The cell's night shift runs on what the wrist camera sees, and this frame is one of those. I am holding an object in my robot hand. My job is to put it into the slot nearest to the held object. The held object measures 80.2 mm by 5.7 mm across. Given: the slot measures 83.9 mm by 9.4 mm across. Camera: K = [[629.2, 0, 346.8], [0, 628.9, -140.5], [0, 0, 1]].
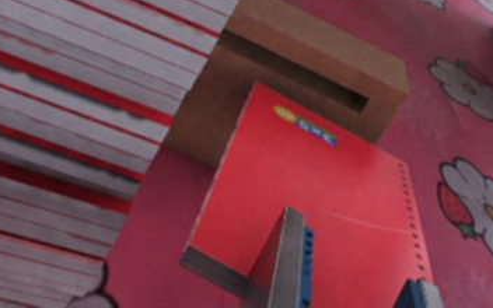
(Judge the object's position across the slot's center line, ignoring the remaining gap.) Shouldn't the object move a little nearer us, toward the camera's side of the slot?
Yes

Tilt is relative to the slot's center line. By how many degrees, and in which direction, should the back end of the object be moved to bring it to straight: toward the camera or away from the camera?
15°, away from the camera

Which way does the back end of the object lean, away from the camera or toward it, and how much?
Toward the camera, 15 degrees.

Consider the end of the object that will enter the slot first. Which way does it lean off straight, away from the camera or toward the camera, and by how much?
Away from the camera, 15°

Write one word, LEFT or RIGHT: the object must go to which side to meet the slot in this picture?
LEFT

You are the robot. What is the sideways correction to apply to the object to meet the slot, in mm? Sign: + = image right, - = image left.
-20.7 mm

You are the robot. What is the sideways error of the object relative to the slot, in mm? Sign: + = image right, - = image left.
+20.7 mm
